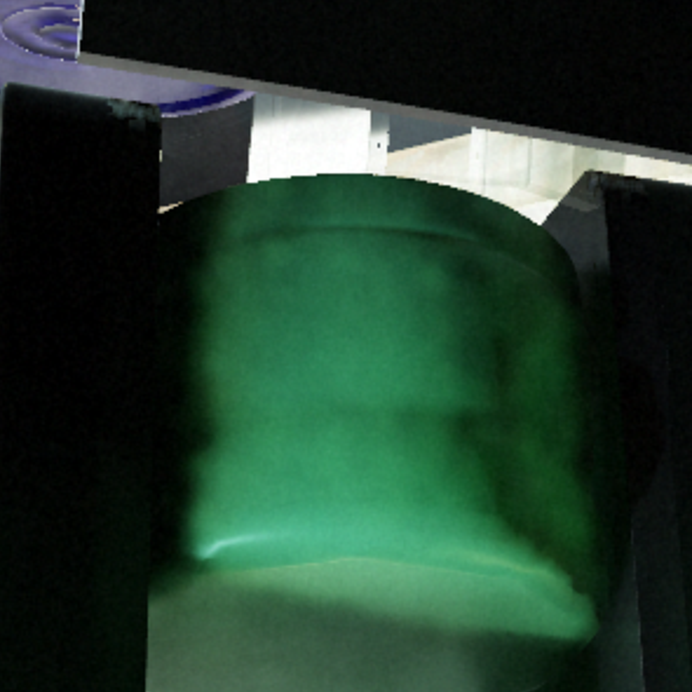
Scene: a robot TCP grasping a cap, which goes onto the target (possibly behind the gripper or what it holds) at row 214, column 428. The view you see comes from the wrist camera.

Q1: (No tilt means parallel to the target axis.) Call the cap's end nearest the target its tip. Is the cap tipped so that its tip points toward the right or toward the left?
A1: Its tip points toward the left.

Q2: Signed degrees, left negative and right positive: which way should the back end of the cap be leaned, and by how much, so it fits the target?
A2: -5°

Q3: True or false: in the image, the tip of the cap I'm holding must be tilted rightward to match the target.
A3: True

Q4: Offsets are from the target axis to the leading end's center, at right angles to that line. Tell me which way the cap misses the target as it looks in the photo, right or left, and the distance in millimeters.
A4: Left, 4.5 millimeters

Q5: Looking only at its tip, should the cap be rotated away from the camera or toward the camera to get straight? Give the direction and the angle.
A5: Toward the camera, 20°
